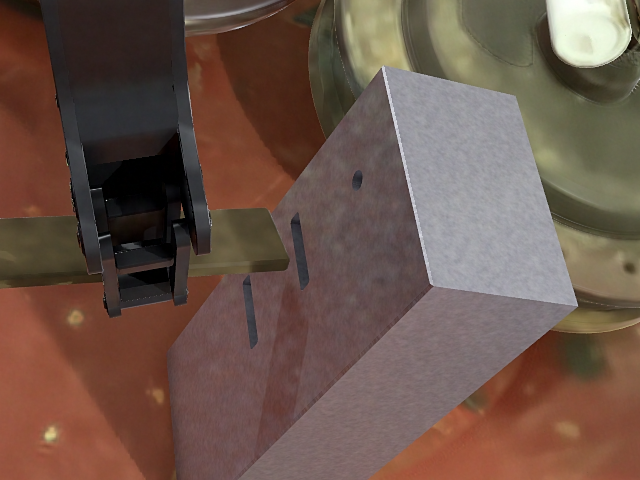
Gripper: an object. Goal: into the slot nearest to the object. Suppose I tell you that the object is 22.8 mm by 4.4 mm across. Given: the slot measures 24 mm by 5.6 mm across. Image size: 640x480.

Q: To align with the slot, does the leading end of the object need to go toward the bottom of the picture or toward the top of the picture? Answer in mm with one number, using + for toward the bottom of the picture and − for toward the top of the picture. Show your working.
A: Leading end at (278, 238), slot at (299, 250)
Gap along the axis ≈ 8.6 mm
Pushed straight in, it lands at (306, 242)
Its miss has a component of 9.1 px toward the top of the picture
Scale that way ≈ 3.55 px/mm
Offset = 9.1 / 3.55 = 2.6 mm
So: 2.6
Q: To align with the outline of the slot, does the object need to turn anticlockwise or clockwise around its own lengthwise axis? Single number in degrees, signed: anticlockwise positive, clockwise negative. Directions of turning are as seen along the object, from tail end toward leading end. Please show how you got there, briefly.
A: Across its leading end, its midline runs from (277, 244) to (280, 232)
Matched to the slot, that would run from (276, 242) to (280, 234)
So it's rolled about 15° anticlockwise
So: -15
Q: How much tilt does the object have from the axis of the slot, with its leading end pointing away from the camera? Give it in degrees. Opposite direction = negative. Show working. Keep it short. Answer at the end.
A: If it were straight, the object would be seen about 65° from end-on
It's seen about 70° from end-on
Its tail end leans 70 - 65 = 5° further from the camera, so its leading end points nearer to the camera
So: -5
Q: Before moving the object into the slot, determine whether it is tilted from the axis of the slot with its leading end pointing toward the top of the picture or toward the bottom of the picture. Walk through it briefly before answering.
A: Leading end at (278, 238)
50 mm back along its center line: (98, 247)
If it were straight, that would be at (104, 212)
The difference has a component of 36.1 px toward the bottom of the picture
At about 3.85 px/mm, that's 36.1 / 3.85 = 9.4 mm
Its tail end leans asin(9.4 / 50) = 11° that way, so its leading end points toward the top of the picture
So: Up
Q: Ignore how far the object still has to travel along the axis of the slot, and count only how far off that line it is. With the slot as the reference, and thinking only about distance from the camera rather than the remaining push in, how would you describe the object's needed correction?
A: Further from the camera
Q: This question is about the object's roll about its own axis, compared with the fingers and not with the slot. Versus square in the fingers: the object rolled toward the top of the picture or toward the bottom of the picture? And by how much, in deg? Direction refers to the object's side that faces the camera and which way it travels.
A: 15° up
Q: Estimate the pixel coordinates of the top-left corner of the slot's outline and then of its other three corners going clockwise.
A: (298, 210), (309, 282), (301, 292), (290, 221)
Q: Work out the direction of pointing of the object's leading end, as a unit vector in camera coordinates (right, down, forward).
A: [0.93, -0.05, 0.37]
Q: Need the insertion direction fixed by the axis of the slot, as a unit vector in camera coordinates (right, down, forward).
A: [0.88, 0.13, 0.45]
